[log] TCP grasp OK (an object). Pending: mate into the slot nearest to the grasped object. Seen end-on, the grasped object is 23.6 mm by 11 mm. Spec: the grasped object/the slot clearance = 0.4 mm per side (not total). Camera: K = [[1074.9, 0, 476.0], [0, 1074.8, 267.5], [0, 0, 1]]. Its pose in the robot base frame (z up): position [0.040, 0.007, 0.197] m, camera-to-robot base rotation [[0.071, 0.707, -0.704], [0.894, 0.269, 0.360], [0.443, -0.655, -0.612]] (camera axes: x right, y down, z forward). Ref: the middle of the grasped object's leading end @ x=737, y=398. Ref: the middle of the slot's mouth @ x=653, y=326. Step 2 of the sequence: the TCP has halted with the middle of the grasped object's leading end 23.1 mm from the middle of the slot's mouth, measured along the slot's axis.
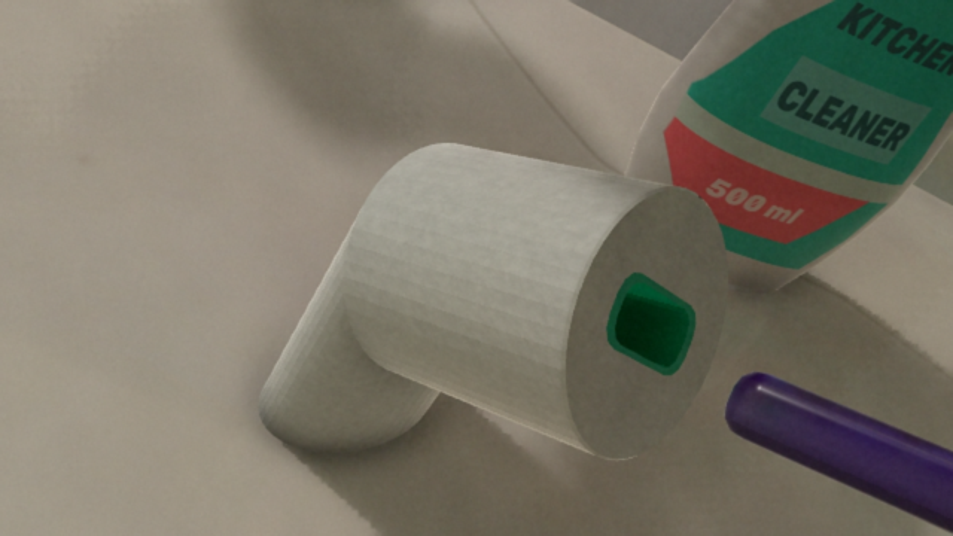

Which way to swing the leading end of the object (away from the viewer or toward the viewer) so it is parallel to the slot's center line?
away
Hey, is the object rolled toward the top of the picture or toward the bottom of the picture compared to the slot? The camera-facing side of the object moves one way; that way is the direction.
down
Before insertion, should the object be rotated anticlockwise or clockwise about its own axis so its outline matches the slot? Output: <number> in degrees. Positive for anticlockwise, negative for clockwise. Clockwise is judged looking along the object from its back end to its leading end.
-2.8
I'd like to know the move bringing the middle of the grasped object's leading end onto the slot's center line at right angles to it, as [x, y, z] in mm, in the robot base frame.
[-7.1, 5.6, 3.7]
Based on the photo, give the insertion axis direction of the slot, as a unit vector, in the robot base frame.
[-0.67, -0.46, -0.58]
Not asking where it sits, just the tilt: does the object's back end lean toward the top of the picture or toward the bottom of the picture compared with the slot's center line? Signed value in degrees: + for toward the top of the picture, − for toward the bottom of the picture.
-5.6
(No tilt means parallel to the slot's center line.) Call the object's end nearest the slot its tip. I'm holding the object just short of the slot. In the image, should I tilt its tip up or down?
Down
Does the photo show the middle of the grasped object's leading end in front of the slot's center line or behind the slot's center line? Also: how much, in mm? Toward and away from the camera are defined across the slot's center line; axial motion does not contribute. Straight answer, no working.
in front, 6.1 mm
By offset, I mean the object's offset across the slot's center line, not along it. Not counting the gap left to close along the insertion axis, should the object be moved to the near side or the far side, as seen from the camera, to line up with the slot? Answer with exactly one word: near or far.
far
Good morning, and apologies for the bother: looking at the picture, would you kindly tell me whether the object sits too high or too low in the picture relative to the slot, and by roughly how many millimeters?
Too low, by 7.6 mm
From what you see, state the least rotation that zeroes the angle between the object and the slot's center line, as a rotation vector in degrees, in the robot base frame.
[12, -5, -9]
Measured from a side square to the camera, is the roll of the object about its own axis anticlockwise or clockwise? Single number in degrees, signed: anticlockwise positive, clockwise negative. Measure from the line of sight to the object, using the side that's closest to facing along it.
-0.2
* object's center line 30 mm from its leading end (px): x=921, y=479
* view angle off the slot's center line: 58.5°
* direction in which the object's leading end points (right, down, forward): [-0.82, -0.35, 0.45]
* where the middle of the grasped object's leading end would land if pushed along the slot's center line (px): x=623, y=360
